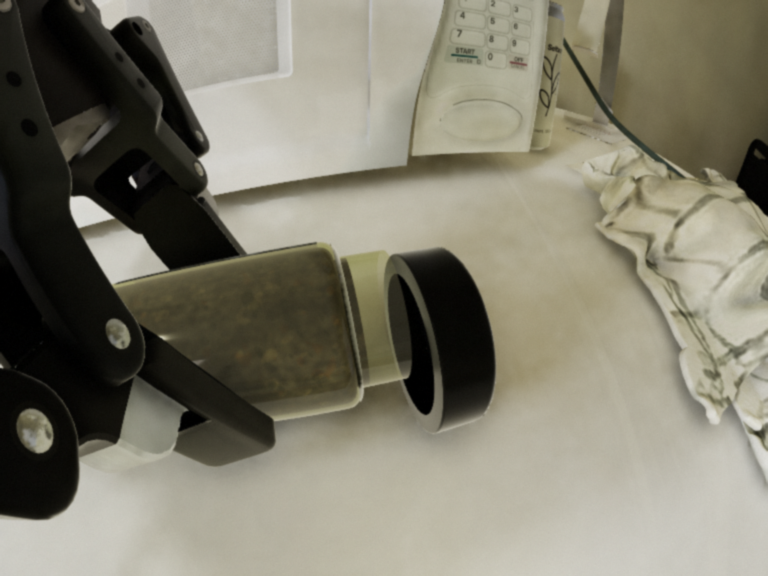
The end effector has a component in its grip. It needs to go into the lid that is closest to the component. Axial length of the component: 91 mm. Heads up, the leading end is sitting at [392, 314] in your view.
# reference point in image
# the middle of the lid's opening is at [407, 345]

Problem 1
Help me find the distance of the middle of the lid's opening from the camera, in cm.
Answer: 8.1 cm

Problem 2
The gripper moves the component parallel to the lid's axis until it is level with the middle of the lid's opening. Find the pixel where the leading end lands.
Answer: [394, 314]

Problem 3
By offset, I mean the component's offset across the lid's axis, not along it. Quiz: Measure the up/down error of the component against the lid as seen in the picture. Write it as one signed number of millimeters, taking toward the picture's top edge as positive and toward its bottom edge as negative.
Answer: +8 mm

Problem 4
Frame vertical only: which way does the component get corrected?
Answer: Toward the bottom

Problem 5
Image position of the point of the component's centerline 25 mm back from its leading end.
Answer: [298, 331]

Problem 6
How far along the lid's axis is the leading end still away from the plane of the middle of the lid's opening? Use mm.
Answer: 1 mm

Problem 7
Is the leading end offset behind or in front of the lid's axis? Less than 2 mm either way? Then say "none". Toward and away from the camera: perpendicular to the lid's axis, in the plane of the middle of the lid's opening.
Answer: Behind

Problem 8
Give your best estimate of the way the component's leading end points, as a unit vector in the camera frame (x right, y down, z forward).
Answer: [0.97, -0.17, 0.17]

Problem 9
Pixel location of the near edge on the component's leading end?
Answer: [405, 307]

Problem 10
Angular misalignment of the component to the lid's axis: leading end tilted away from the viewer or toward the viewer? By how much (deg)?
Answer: 1° toward

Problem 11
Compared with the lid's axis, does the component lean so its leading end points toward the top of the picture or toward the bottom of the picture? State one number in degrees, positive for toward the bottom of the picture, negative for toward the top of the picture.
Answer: +1

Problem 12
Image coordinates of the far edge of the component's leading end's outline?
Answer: [382, 319]

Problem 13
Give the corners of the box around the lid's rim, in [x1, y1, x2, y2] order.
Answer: [388, 273, 434, 414]

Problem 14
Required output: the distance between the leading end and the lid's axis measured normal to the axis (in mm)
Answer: 11
